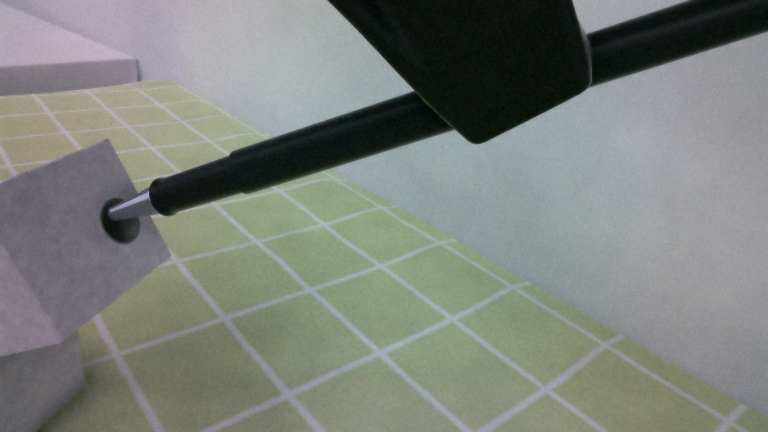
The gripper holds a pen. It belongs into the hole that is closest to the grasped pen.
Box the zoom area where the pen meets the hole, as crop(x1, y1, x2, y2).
crop(0, 110, 220, 330)
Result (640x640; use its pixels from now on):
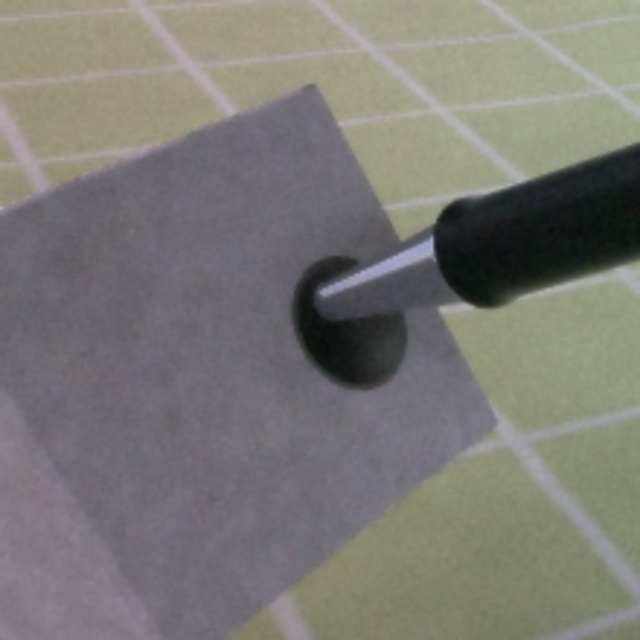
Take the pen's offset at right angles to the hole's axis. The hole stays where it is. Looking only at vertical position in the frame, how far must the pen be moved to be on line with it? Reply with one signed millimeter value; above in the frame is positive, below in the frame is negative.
-2 mm
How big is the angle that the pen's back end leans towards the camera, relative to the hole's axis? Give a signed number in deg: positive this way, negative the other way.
-0.8
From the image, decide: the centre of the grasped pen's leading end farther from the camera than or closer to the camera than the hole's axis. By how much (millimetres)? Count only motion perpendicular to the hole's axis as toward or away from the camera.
4 mm closer
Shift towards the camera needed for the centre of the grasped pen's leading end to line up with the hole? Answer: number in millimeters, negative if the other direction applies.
-4
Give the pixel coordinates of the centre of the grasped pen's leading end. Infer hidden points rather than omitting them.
(328, 302)
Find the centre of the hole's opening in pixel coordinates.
(351, 323)
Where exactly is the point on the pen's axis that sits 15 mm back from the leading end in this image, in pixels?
(473, 256)
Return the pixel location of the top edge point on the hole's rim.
(328, 263)
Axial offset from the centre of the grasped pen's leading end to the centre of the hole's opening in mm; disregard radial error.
3 mm
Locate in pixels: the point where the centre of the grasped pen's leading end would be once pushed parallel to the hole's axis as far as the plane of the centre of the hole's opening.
(304, 310)
